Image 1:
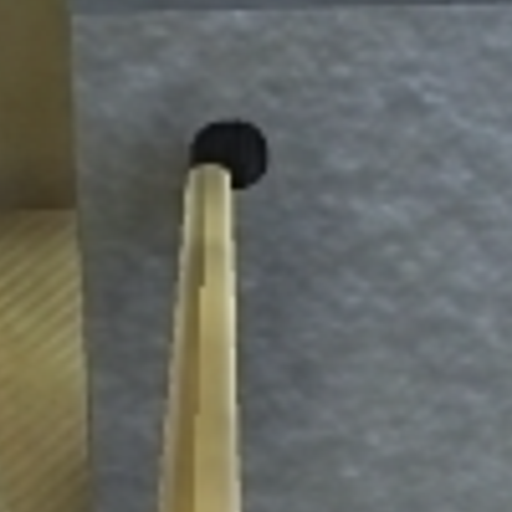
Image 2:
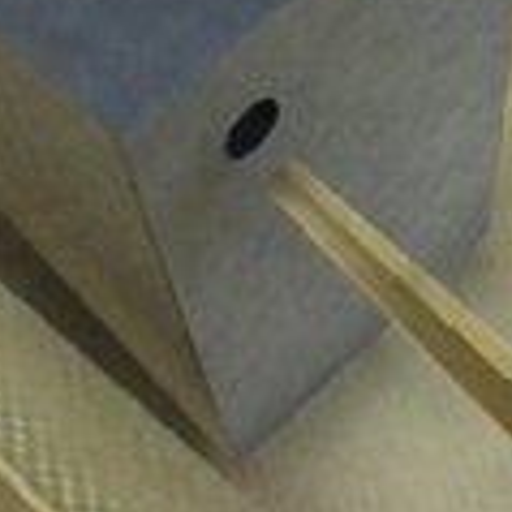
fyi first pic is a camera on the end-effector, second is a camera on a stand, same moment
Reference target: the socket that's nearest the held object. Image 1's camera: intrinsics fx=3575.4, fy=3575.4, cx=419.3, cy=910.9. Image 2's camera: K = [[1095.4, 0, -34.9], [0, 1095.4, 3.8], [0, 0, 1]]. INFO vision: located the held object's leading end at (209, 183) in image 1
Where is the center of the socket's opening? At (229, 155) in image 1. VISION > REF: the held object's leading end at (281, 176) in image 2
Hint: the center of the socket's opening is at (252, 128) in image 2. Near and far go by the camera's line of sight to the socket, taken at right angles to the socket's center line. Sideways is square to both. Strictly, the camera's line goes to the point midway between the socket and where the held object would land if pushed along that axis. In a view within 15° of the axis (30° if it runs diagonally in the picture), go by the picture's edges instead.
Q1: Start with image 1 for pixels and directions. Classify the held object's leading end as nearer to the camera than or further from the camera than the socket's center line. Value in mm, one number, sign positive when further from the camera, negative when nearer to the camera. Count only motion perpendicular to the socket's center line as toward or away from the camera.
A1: -0.5
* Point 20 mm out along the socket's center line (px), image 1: (246, 310)
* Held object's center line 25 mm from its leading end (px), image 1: (202, 390)
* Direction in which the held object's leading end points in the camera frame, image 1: [-0.03, -0.65, 0.76]
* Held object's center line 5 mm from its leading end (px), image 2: (334, 226)
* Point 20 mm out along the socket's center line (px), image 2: (495, 323)
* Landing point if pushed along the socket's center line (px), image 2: (236, 139)
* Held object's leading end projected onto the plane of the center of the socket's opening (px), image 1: (206, 151)
